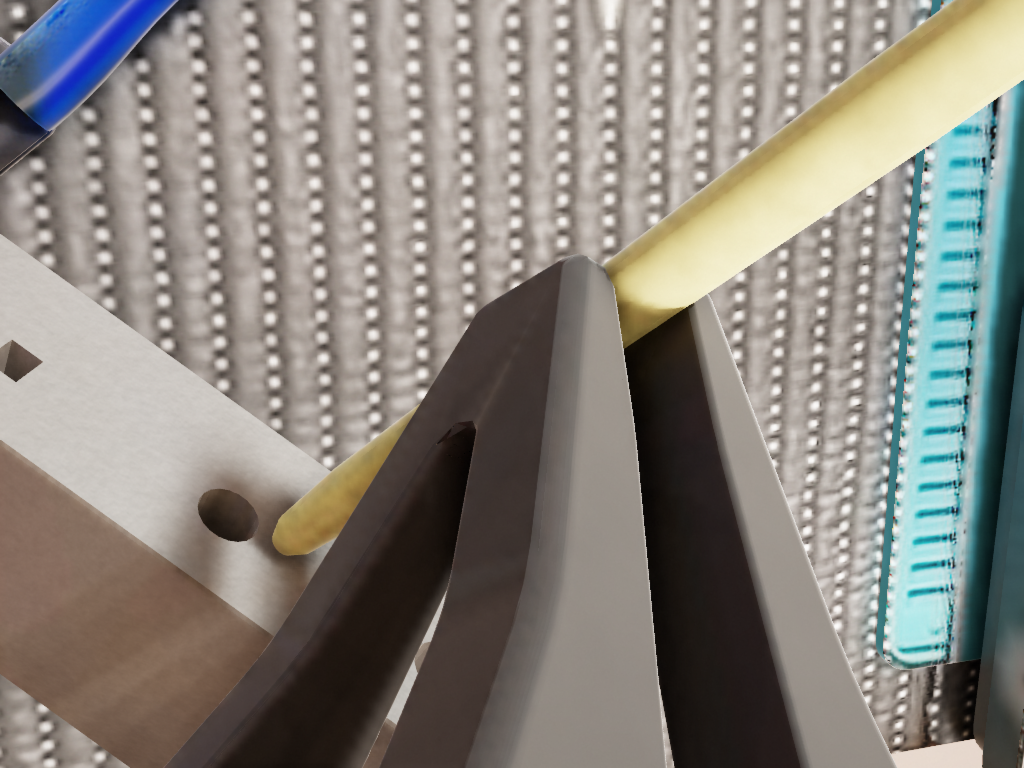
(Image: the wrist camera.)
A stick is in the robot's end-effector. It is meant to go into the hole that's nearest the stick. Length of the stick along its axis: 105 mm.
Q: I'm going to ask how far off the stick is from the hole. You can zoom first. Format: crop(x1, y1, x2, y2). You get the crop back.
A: crop(100, 380, 400, 680)
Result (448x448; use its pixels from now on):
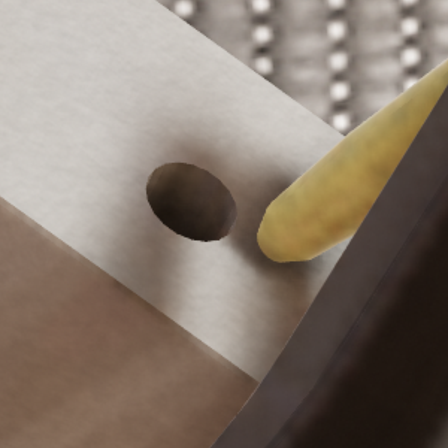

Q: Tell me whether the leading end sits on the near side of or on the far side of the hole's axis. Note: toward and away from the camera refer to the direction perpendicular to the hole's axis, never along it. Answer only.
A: Near side

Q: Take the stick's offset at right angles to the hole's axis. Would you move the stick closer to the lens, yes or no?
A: No
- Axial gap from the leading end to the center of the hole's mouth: 0.0016 m
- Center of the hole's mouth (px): (192, 201)
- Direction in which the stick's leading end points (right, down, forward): [-0.59, 0.42, 0.69]
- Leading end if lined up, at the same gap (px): (198, 189)

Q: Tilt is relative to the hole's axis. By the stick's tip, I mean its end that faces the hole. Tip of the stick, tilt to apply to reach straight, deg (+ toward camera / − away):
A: 6.7°

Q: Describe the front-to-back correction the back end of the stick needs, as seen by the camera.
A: Leaning away from the camera

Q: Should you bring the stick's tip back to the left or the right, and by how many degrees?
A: The right, 12.8°

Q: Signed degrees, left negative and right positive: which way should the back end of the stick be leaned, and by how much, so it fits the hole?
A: -12.8°
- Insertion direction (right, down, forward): [-0.44, 0.62, 0.65]
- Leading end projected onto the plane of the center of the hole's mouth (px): (268, 254)
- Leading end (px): (274, 243)
